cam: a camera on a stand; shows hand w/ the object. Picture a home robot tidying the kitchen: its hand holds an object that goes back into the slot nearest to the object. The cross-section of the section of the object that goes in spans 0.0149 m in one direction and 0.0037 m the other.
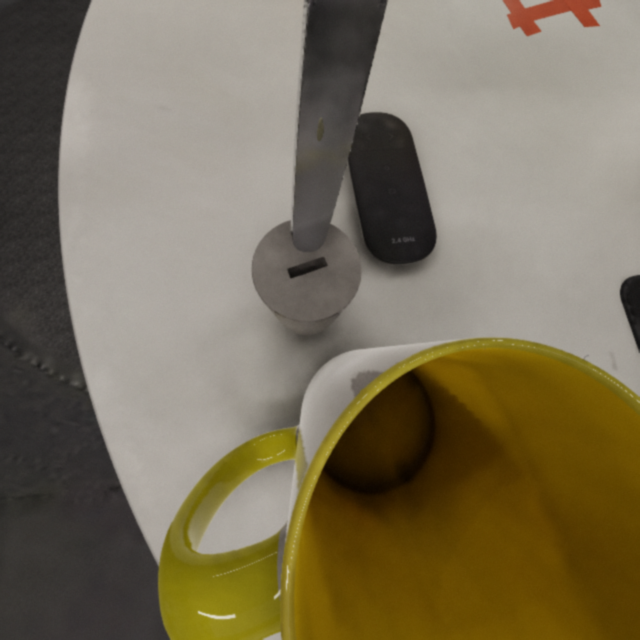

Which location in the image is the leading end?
(306, 249)

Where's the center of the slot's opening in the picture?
(307, 267)

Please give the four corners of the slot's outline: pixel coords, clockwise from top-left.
(286, 268), (324, 256), (328, 266), (290, 278)

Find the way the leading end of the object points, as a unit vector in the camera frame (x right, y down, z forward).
[-0.18, 0.61, 0.77]

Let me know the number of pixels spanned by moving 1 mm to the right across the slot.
2.6

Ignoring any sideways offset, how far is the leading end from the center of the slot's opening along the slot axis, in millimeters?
3.7 mm

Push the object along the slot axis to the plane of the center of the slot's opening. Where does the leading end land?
(306, 254)

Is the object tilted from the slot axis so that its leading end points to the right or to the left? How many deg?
7.4° left

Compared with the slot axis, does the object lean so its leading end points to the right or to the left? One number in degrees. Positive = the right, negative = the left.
-7.4

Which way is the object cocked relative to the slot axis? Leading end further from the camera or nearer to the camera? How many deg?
28.9° nearer

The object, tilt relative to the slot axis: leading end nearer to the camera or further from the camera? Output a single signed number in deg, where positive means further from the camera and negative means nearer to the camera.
-28.9

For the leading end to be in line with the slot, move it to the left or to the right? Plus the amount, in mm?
0.5 mm right

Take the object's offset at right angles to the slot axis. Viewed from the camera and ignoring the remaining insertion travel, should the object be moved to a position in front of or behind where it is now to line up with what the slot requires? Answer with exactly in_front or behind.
in_front

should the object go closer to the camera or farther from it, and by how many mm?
closer to the camera, 5.5 mm

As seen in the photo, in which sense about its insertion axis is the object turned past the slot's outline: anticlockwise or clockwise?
clockwise

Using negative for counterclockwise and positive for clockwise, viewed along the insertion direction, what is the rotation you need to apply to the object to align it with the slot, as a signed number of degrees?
-9.0°
